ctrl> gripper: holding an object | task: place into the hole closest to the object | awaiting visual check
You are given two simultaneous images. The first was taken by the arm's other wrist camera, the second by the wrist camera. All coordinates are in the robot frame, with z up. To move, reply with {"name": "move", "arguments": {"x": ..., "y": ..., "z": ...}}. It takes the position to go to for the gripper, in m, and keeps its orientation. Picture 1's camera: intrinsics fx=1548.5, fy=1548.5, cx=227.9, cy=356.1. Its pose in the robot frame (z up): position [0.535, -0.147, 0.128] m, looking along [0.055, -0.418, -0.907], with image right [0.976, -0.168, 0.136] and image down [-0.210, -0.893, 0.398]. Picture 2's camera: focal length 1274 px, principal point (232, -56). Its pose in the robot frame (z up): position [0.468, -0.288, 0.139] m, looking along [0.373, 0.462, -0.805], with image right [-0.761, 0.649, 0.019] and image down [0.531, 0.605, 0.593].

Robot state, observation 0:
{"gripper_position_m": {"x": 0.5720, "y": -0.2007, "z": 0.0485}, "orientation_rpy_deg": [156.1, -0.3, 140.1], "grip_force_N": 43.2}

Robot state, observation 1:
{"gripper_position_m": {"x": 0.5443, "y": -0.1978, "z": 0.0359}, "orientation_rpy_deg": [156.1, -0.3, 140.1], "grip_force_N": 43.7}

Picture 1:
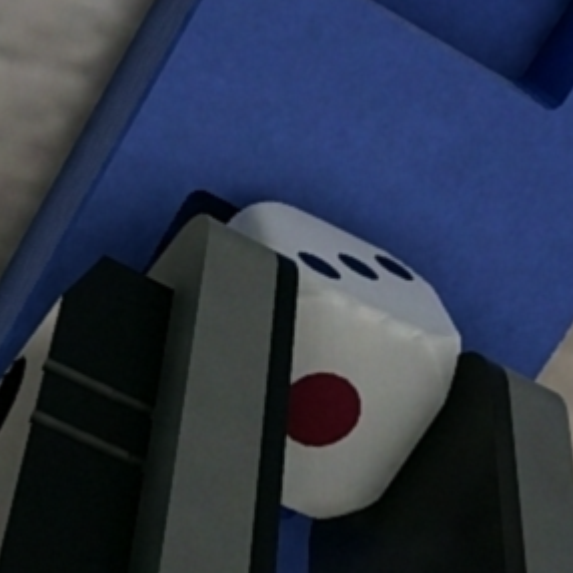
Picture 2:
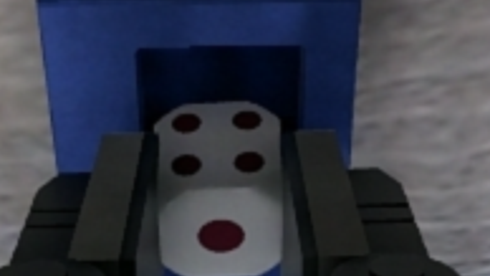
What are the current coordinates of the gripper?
{"x": 0.5443, "y": -0.1978, "z": 0.0359}
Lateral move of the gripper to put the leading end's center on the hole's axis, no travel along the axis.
{"name": "move", "arguments": {"x": 0.5404, "y": -0.2018, "z": 0.0359}}
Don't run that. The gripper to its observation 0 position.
{"name": "move", "arguments": {"x": 0.5720, "y": -0.2007, "z": 0.0485}}
